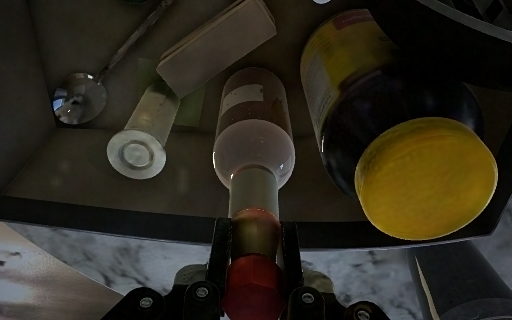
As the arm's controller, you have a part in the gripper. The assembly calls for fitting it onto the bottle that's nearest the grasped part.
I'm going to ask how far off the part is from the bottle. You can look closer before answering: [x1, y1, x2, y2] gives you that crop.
[210, 210, 320, 320]
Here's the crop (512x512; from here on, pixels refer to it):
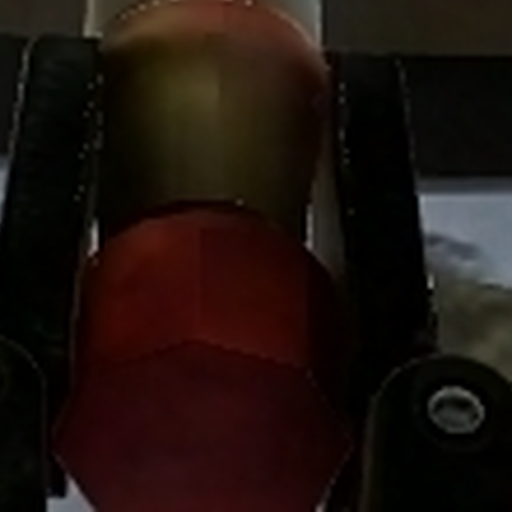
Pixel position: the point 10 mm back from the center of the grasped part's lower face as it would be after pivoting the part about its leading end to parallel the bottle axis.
[204, 410]
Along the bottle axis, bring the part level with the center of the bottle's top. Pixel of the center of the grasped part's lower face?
[204, 272]
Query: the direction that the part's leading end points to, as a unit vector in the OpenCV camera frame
[0.01, -0.48, 0.88]
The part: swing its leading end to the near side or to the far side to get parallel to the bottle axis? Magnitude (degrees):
4° to the near side
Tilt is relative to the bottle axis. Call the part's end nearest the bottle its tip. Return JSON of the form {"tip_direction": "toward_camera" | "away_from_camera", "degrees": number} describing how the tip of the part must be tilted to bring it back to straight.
{"tip_direction": "toward_camera", "degrees": 4}
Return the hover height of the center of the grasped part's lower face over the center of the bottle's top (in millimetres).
5.0
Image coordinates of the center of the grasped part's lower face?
[204, 315]
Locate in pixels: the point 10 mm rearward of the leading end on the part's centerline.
[203, 405]
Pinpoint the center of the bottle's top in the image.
[201, 273]
